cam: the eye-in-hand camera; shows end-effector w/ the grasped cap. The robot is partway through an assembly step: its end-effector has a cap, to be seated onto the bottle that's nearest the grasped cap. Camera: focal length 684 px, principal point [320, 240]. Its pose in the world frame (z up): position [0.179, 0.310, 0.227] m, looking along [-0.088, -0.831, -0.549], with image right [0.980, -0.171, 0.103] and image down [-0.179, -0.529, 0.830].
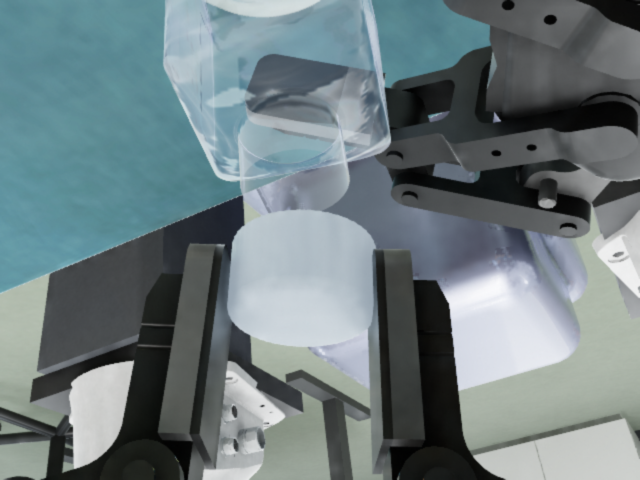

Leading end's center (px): [304, 249]
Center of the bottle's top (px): [289, 128]
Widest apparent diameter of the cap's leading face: 143 px
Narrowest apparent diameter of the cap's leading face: 75 px
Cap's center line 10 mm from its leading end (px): [302, 292]
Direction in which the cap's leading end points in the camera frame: [0.02, -0.85, 0.53]
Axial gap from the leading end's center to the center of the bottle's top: 33.8 mm
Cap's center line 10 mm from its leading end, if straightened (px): [308, 291]
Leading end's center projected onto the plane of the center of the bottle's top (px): [291, 127]

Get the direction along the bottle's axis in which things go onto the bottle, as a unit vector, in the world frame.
[0.00, 0.00, -1.00]

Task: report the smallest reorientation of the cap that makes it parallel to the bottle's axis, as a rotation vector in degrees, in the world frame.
[0, 7, 0]

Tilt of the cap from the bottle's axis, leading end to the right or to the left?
Right
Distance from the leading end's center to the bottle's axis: 0.5 mm
